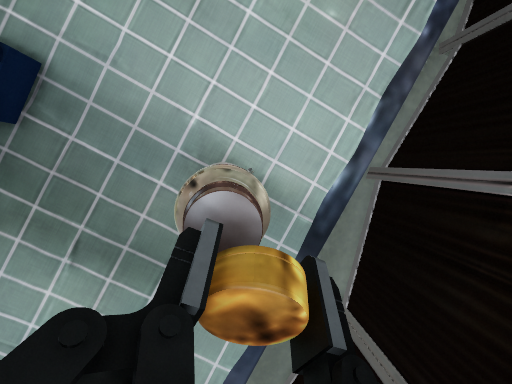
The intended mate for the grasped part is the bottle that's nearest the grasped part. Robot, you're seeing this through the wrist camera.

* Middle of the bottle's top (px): x=223, y=230
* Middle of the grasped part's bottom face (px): x=254, y=279
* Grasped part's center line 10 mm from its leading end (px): x=252, y=303
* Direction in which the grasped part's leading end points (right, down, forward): [0.05, -0.60, 0.80]
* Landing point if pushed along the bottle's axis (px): x=250, y=266
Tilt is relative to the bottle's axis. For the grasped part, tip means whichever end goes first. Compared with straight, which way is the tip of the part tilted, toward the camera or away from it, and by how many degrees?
Toward the camera, 30°
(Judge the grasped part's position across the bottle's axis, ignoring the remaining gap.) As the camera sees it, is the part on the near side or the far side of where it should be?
the far side
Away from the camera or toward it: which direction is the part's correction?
Toward the camera.
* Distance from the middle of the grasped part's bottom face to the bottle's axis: 20.3 mm
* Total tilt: 32 degrees
